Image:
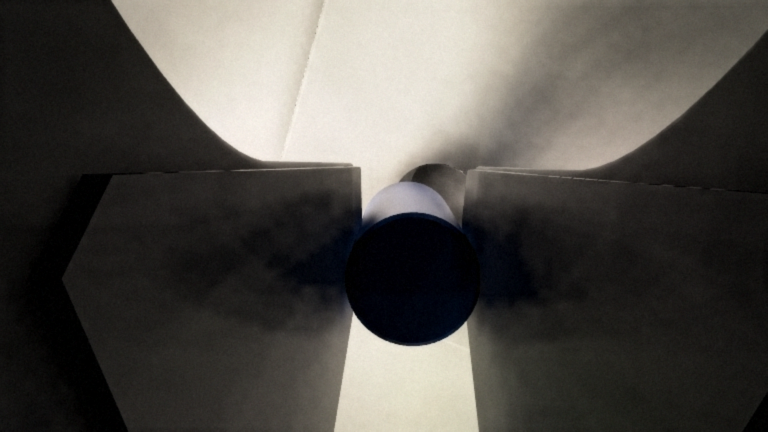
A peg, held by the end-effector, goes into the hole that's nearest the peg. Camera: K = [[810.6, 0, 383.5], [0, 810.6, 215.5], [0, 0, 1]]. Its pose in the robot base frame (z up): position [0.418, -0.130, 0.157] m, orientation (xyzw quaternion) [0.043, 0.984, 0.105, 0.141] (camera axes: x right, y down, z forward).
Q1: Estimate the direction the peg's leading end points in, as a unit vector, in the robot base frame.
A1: [0.26, 0.08, -0.96]

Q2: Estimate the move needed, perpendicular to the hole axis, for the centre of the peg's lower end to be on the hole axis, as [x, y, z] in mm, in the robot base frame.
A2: [-4.5, -1.7, 0.0]

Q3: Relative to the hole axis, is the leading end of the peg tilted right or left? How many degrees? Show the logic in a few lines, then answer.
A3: Leading end at (407, 226)
30 mm back along its center line: (410, 254)
If it were straight, that would be at (356, 275)
The difference has a component of 51.5 px right
At about 6.83 px/mm, that's 51.5 / 6.83 = 7.5 mm
Its tail end leans asin(7.5 / 30) = 14° that way, so its leading end points left
So: left, 14°

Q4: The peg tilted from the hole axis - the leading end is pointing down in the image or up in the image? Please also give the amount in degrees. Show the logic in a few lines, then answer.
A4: Leading end at (407, 226)
30 mm back along its center line: (410, 254)
If it were straight, that would be at (356, 275)
The difference has a component of 22.9 px up in the image
At about 6.79 px/mm, that's 22.9 / 6.79 = 3.4 mm
Its tail end leans asin(3.4 / 30) = 7° that way, so its leading end points down in the image
So: down, 7°

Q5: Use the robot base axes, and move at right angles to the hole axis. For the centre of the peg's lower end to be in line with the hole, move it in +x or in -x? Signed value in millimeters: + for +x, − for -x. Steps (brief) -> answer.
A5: Move right ≈ 4.3 mm, along [-0.99, 0.12, 0.00]
Move down in the image ≈ -2.3 mm, along [0.12, 0.99, 0.00]
x: 4.3 × -0.99 + -2.3 × 0.12 = -4.5 mm
So: -4.5

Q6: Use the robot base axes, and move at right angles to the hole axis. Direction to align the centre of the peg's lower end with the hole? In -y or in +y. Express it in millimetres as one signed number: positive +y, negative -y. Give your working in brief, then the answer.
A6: Move right ≈ 4.3 mm, along [-0.99, 0.12, 0.00]
Move down in the image ≈ -2.3 mm, along [0.12, 0.99, 0.00]
y: 4.3 × 0.12 + -2.3 × 0.99 = -1.8 mm
So: -1.8

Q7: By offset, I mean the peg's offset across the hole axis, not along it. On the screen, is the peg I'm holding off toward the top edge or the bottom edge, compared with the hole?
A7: bottom

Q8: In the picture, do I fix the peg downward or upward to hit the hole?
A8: Fix it upward in the picture.

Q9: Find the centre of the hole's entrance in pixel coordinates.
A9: (436, 210)

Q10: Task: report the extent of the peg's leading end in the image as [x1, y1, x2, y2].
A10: [362, 181, 452, 270]

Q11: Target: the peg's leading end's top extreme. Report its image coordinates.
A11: (407, 181)

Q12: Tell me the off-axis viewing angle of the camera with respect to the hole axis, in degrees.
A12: 17°

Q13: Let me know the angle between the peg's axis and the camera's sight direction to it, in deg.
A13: 7°

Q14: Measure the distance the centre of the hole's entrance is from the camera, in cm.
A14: 14.6 cm

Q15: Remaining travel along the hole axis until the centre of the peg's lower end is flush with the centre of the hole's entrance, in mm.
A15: 4.4 mm

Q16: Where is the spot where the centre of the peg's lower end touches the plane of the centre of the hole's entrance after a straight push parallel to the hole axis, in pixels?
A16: (413, 220)

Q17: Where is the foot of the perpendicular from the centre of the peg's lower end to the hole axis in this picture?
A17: (431, 215)
